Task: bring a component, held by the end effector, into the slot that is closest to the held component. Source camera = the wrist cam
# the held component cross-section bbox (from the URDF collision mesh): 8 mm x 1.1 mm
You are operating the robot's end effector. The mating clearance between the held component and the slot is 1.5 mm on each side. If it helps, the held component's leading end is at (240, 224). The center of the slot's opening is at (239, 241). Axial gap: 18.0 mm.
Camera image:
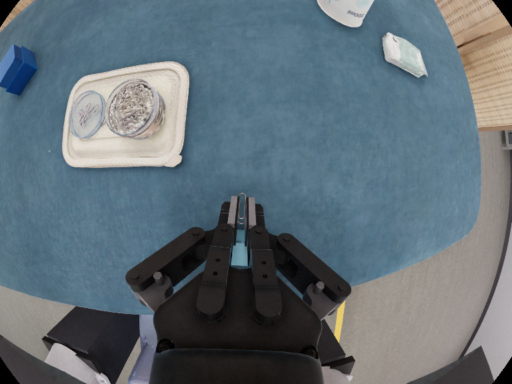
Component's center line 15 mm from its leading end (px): (242, 207)
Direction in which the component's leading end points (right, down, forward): [-0.08, 0.98, 0.20]
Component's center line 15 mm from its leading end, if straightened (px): (242, 207)
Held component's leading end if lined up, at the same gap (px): (241, 222)
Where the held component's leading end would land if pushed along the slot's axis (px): (239, 243)
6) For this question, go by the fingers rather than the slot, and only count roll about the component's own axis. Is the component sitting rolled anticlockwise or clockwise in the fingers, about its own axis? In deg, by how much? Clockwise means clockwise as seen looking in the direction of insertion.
Unclear from this view: somewhere between 9° clockwise and 43° anticlockwise. I'd look again from closer, or from another side.
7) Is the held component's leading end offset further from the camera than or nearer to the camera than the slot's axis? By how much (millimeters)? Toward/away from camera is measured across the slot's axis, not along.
Can't tell exactly from this view: somewhere between 15.0 mm nearer and 3.0 mm nearer. I'd look again from closer, or from another side.
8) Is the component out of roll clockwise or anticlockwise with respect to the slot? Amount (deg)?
Unclear from this view: somewhere between 40° clockwise and 12° anticlockwise. I'd look again from closer, or from another side.
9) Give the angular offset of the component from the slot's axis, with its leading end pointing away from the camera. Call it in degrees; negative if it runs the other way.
+6
